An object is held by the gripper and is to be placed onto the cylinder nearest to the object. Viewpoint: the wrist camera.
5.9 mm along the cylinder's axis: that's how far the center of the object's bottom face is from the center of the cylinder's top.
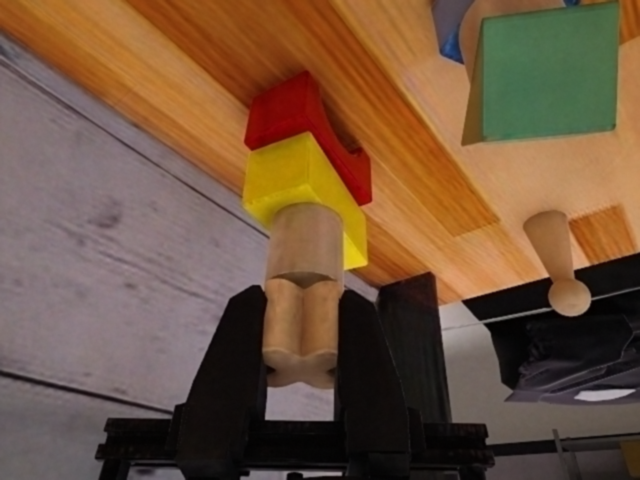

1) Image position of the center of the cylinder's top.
x=304, y=291

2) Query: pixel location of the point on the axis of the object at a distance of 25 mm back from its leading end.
x=300, y=371

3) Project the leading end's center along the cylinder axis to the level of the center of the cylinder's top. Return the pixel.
x=303, y=286

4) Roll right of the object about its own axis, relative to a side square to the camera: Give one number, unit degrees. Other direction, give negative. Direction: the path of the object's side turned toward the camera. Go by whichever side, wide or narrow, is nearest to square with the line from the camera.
0.3

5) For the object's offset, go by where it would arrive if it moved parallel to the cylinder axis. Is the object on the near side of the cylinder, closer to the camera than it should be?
Yes

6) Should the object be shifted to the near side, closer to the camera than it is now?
No

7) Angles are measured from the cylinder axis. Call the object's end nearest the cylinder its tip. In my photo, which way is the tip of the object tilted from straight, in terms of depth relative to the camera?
Away from the camera

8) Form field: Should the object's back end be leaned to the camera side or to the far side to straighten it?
The back end should be leaned 8.0° to the far side.
